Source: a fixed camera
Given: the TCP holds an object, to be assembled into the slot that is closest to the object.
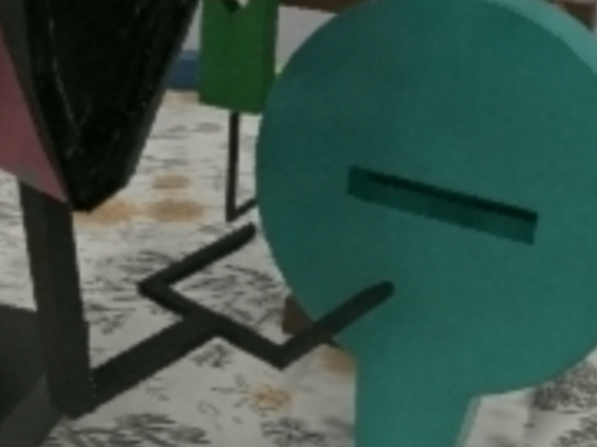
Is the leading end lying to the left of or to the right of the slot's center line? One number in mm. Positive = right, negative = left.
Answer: -22.0
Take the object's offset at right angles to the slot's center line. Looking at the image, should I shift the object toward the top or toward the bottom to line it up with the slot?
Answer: Shift it toward the top of the image.
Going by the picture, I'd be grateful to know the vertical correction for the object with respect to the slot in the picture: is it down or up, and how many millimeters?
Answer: Up, 11.1 mm
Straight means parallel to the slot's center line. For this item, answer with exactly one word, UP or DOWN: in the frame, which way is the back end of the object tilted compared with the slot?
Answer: DOWN
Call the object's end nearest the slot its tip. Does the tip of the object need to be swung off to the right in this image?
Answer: No.
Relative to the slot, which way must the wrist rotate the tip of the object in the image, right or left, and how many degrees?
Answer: Left, 13 degrees
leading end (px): (318, 256)
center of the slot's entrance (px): (439, 204)
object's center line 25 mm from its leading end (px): (248, 299)
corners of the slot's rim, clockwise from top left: (349, 164), (538, 212), (532, 245), (346, 196)
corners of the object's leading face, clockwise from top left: (251, 221), (393, 282), (392, 295), (251, 233)
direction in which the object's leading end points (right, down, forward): [0.73, -0.33, 0.61]
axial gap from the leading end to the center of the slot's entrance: 22.2 mm
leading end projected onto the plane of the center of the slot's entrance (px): (357, 227)
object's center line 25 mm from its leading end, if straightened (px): (268, 295)
